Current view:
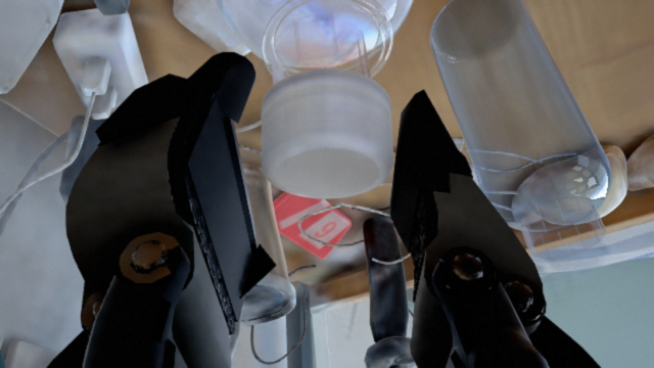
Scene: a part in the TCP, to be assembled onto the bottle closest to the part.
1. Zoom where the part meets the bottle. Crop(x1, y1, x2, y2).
crop(240, 10, 450, 220)
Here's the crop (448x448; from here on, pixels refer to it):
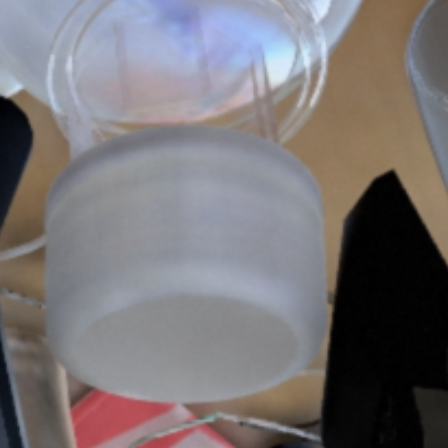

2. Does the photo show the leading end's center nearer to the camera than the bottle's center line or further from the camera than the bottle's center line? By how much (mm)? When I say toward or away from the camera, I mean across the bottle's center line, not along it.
0.1 mm nearer

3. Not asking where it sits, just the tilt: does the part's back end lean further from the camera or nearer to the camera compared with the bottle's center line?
further
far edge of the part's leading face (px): (194, 278)
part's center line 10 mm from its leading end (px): (185, 288)
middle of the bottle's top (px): (178, 171)
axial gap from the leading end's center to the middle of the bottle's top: 5.8 mm
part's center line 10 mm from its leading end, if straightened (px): (192, 278)
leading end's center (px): (183, 208)

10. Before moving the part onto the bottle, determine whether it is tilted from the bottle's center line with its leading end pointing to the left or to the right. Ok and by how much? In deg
5 degrees right

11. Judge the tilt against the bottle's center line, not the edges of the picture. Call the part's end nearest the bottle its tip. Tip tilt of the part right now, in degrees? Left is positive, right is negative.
-5°
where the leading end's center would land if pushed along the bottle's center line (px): (179, 171)
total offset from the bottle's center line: 0.1 mm
